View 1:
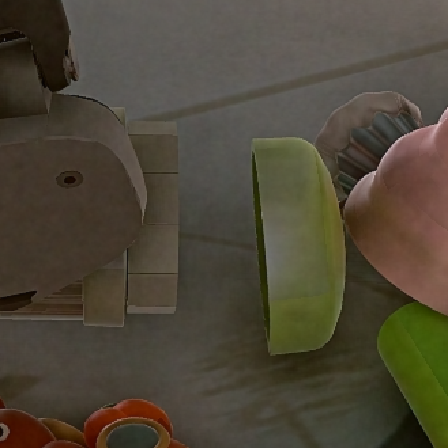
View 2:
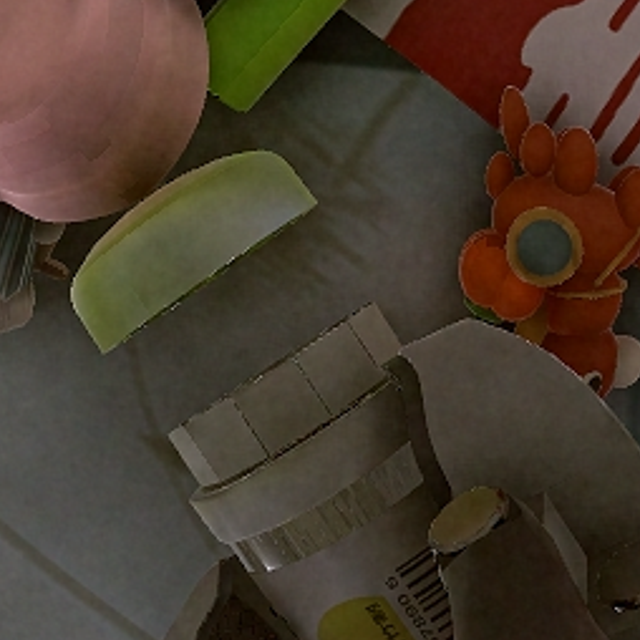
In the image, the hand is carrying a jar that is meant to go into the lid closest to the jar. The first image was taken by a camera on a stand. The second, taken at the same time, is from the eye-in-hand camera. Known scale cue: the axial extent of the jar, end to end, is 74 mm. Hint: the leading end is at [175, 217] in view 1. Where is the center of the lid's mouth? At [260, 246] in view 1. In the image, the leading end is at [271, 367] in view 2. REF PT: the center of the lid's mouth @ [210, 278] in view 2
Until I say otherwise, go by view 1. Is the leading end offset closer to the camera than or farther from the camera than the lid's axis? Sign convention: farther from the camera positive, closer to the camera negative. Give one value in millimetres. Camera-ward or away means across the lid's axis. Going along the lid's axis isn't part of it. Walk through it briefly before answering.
View 1: leading end at [175, 217], lid at [260, 246]
View 2: leading end at [271, 367], lid at [210, 278]
Let g be the gap along the axis, d the offset away from view 1's camera, and s the offset downward in view 1
s ≈ -7.1 mm
In view 1 it looks 16.1 mm out along the axis: 1.0 g + 0.04 d = 16.1
In view 2 it looks -0.2 mm across the axis (right is positive): -0.57 d + 0.82 s = -0.2
Solving: g = 16.5 mm, d = -9.9 mm
=> -9.9
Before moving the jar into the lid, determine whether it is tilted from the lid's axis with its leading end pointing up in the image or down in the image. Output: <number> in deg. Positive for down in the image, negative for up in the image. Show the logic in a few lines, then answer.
Leading end at [175, 217]
10 mm back along its center line: [123, 217]
If it were straight, that would be at [123, 221]
The difference has a component of 4.4 px up in the image
At about 5.14 px/mm, that's 4.4 / 5.14 = 0.9 mm
Its tail end leans asin(0.9 / 10) = 5° that way, so its leading end points down in the image
=> 5
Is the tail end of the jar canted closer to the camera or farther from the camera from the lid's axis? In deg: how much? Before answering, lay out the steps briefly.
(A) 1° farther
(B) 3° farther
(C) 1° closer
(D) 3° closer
If it were straight, the jar would be seen about 91° from end-on
It's seen about 88° from end-on
Its tail end leans 91 - 88 = 3° closer to the camera, so its leading end points farther from the camera
=> D
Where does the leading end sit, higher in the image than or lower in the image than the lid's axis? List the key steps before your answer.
Leading end at [175, 217], lid at [260, 246]
Gap along the axis ≈ 16.4 mm
Pushed straight in, it lands at [259, 210]
Its miss has a component of 35.9 px up in the image
Scale that way ≈ 5.08 px/mm
Offset = 35.9 / 5.08 = 7.1 mm
=> higher
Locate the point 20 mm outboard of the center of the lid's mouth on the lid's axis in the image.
[160, 254]
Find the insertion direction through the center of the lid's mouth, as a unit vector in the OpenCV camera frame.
[1.00, -0.08, -0.04]
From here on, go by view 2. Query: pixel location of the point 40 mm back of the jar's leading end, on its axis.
[413, 579]
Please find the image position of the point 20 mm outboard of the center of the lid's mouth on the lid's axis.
[280, 377]
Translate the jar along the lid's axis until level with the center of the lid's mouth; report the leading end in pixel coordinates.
[208, 277]
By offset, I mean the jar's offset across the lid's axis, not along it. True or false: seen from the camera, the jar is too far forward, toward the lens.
True
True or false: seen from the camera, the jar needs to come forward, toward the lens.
False
